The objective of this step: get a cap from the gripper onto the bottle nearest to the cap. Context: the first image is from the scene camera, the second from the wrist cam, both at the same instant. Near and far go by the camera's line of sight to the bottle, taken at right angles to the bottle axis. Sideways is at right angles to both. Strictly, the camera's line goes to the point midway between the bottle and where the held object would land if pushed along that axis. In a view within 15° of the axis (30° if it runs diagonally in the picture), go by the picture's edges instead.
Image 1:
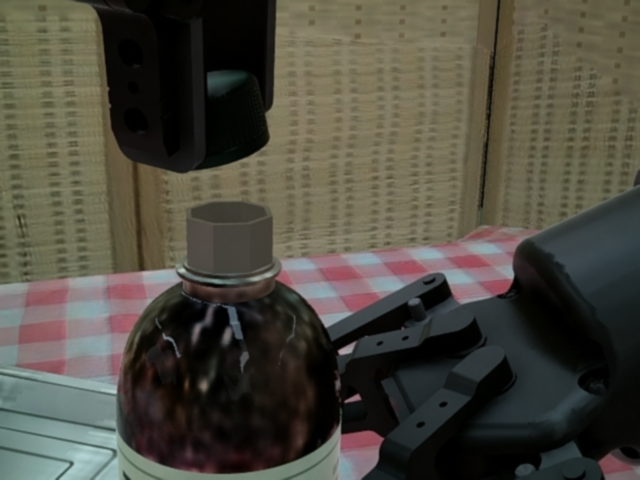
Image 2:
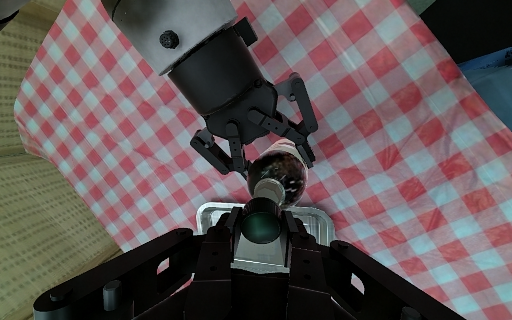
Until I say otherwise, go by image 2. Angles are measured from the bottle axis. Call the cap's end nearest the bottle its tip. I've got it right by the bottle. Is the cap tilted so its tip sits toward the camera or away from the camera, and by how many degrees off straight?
Tip toward the camera, 4°

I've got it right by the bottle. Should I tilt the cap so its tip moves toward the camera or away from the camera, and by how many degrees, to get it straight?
Tip away from the camera, 4°

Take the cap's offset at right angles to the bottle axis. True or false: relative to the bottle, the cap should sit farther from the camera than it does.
False

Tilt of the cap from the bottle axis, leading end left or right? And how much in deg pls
14 degrees left

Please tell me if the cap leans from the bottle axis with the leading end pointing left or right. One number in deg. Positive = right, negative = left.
-14

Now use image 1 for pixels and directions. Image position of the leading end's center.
[215, 149]

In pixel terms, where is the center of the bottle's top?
[228, 212]

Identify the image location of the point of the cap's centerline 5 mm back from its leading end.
[210, 131]

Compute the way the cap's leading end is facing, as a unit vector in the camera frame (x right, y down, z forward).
[0.19, 0.89, 0.42]

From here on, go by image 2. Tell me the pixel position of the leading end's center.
[261, 213]

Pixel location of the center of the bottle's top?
[266, 200]

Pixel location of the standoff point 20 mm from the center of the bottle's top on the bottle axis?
[260, 211]

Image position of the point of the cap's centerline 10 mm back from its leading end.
[261, 222]

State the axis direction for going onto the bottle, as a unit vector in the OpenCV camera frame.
[0.25, -0.22, 0.94]

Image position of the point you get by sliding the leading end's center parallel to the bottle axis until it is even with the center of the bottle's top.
[266, 204]

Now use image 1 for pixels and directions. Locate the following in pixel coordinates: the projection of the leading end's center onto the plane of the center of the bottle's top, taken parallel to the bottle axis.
[216, 210]
